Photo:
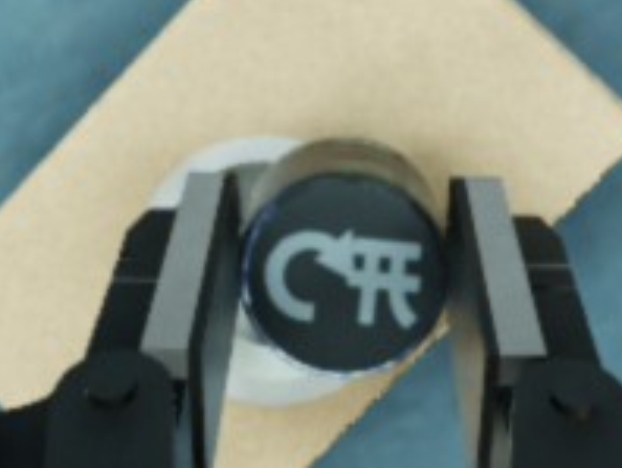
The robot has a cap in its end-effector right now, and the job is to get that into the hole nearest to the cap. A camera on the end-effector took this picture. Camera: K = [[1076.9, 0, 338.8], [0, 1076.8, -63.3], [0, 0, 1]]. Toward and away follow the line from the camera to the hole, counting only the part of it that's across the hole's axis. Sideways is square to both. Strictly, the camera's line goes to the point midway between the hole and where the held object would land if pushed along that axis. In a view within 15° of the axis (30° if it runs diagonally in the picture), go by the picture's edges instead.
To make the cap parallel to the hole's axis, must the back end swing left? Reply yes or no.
Yes

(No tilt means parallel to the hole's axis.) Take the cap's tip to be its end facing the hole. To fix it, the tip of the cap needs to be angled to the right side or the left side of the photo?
It needs to be angled to the right side.

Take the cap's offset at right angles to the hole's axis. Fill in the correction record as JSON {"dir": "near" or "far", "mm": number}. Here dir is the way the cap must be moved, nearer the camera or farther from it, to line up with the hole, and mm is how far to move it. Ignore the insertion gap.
{"dir": "far", "mm": 12.2}

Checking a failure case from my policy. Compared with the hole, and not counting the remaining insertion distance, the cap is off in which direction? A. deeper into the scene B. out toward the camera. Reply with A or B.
B

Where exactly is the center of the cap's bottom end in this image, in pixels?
x=344, y=232

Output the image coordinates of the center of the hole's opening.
x=266, y=271

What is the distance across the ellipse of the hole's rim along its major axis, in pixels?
225 px

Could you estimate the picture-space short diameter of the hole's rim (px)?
212 px

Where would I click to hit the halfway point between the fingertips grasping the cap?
x=343, y=257

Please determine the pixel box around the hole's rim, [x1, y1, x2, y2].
[158, 161, 377, 379]

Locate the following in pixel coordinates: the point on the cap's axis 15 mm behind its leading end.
x=343, y=268

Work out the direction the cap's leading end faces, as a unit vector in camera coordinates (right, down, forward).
[0.02, -0.06, 1.00]

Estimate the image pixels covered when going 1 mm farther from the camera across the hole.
6.1

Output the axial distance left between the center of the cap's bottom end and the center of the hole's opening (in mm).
2.9 mm

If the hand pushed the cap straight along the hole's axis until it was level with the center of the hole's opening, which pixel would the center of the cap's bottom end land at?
x=346, y=226

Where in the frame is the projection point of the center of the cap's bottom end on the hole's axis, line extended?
x=263, y=278

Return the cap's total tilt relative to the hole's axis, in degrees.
6°
